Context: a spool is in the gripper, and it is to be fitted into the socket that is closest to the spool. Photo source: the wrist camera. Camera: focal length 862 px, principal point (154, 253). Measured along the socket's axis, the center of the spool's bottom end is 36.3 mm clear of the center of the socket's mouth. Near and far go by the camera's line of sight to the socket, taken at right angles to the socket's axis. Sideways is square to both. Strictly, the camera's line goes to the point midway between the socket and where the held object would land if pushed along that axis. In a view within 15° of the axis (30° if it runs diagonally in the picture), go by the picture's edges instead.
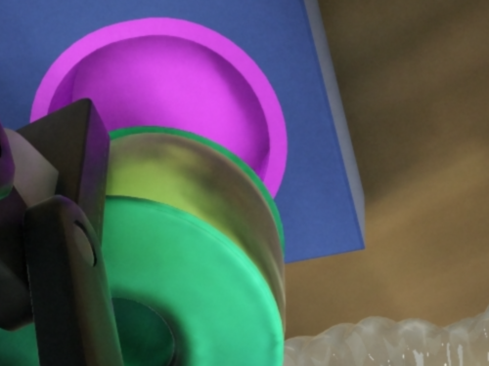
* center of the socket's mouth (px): (154, 145)
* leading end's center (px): (152, 246)
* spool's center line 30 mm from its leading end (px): (122, 326)
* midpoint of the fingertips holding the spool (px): (122, 268)
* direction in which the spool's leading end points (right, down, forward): [0.16, -0.43, 0.89]
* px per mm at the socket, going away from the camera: 4.0
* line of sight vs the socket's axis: 25 degrees
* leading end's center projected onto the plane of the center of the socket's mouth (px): (184, 169)
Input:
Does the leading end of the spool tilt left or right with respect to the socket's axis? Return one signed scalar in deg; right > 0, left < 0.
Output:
-1
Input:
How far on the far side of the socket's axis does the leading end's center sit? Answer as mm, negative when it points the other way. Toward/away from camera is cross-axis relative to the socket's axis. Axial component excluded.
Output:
2.3
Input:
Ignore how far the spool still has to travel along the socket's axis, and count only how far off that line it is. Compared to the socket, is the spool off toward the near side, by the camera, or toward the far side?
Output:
Toward the far side, 2.3 mm.
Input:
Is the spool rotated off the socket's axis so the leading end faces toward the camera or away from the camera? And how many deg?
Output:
away, 4 degrees
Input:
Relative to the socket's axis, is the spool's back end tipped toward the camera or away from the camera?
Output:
toward
